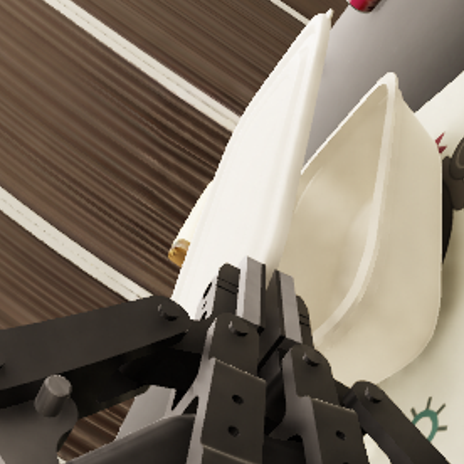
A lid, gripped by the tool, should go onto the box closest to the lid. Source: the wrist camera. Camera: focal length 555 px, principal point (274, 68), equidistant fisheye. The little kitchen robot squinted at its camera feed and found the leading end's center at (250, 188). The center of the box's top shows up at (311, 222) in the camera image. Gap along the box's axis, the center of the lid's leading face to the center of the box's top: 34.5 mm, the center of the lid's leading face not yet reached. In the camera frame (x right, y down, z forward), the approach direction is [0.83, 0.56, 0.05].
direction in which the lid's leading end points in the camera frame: [0.86, 0.48, 0.15]
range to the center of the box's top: 27.6 cm
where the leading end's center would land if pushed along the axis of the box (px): (309, 225)
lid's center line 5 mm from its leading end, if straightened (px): (242, 182)

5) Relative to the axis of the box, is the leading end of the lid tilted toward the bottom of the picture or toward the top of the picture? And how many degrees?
up, 6.4°

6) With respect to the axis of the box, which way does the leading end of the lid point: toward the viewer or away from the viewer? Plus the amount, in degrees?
away, 4.9°

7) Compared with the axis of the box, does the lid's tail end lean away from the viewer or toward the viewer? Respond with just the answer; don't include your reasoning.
toward

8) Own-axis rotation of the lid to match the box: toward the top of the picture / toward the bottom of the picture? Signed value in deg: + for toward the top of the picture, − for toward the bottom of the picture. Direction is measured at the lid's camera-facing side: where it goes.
8.3

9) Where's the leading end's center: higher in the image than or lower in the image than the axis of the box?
lower

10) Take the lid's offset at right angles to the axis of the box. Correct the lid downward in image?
No
